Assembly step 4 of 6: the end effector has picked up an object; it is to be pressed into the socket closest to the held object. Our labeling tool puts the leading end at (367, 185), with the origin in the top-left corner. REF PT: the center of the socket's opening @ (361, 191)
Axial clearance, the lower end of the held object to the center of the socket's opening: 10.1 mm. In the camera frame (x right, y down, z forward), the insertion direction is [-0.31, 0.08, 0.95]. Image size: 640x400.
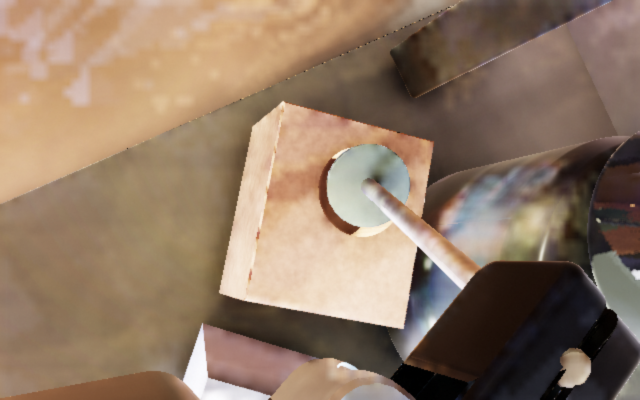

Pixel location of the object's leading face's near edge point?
(326, 193)
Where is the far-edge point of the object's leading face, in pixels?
(408, 177)
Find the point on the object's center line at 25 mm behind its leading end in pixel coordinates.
(385, 201)
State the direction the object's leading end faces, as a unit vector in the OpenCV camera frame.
[-0.12, -0.19, 0.97]
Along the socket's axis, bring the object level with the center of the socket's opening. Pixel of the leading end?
(355, 188)
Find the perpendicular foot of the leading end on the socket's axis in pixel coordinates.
(373, 188)
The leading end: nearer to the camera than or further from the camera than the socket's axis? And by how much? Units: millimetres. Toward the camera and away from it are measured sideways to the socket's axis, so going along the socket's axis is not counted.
Nearer, 2 mm
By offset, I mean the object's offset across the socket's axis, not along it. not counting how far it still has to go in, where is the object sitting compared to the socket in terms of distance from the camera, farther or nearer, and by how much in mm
nearer, 2 mm
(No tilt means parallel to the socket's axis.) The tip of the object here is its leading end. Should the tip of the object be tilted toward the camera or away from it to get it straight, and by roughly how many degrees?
Toward the camera, 14°
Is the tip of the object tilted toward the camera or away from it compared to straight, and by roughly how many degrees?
Away from the camera, 14°
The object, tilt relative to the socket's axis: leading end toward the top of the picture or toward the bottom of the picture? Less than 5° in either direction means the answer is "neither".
Up
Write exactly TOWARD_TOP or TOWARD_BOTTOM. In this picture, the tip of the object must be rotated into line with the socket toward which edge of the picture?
TOWARD_BOTTOM
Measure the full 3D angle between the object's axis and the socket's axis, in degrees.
19°
